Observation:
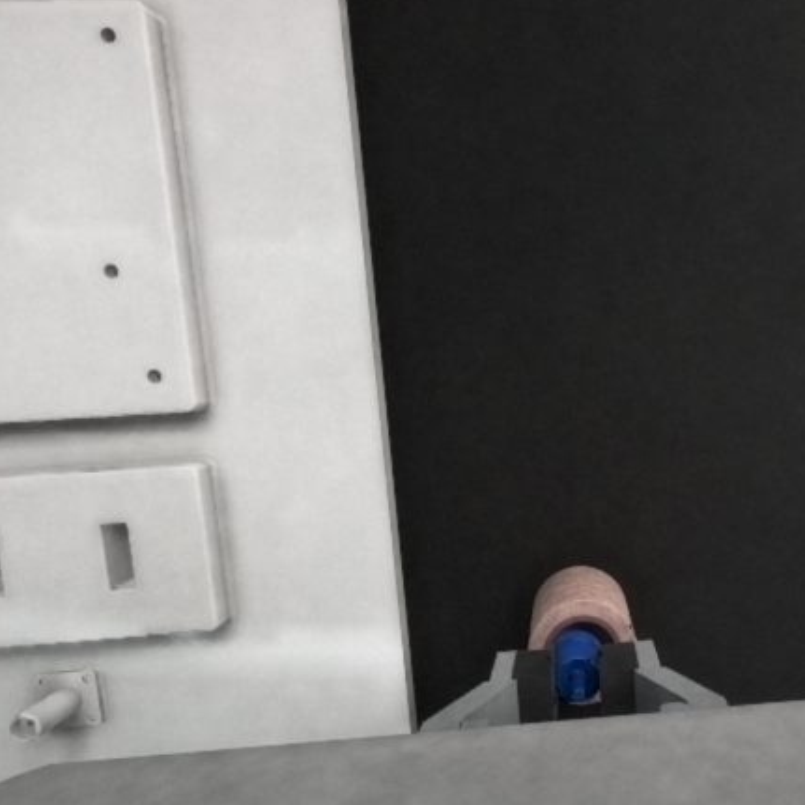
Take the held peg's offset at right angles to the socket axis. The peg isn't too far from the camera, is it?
No, it isn't.
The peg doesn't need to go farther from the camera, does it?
Yes, it does.
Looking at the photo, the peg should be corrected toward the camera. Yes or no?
No
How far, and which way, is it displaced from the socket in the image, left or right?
2 mm left
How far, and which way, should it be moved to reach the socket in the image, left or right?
2 mm right
